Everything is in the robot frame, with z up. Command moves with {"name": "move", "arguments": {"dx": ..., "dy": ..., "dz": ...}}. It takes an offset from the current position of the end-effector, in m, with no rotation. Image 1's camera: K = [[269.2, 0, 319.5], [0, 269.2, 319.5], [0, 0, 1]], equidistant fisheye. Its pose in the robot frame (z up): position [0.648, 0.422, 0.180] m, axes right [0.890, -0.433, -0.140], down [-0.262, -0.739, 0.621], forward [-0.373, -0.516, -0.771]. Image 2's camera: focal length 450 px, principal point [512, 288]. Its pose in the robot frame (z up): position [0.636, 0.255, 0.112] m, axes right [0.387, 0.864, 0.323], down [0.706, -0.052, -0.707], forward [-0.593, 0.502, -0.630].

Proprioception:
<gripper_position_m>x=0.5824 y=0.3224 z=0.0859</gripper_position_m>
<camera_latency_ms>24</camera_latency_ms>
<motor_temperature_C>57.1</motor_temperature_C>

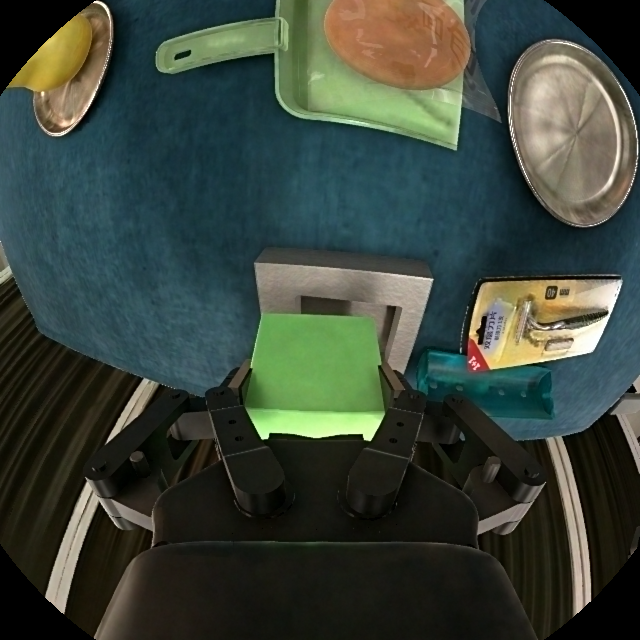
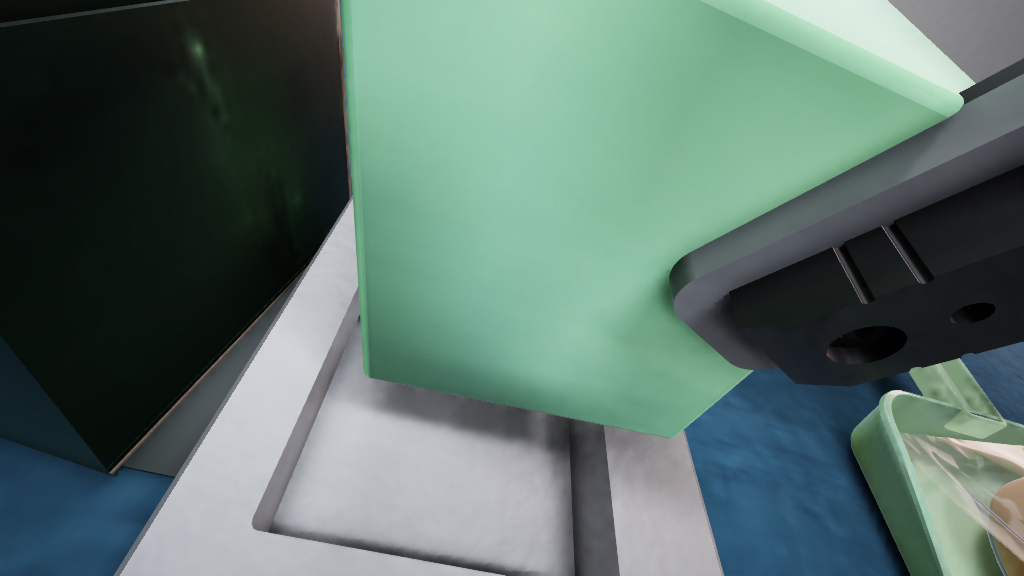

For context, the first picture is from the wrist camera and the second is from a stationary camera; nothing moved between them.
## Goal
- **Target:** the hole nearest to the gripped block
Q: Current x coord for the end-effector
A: 0.5824
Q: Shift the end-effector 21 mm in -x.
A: {"name": "move", "arguments": {"dx": -0.0210, "dy": 0.0000, "dz": 0.0000}}
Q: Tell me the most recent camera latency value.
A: 24 ms
